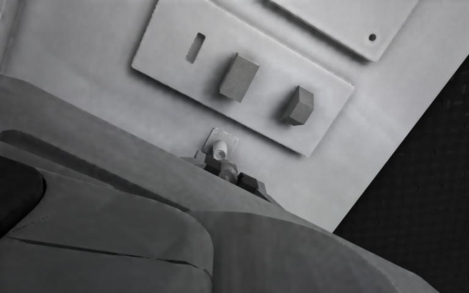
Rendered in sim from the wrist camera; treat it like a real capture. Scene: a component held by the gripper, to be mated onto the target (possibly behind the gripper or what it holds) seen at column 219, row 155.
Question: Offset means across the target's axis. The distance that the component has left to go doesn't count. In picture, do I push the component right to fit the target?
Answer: No

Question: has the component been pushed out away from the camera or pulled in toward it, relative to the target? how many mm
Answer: pushed out away from the camera, 9.6 mm

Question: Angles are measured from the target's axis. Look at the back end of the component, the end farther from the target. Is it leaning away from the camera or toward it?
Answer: Toward it

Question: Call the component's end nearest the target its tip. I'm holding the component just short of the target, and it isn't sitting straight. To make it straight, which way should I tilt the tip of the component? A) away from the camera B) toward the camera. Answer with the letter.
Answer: B

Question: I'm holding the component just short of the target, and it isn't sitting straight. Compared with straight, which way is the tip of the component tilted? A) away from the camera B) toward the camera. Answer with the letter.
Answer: A
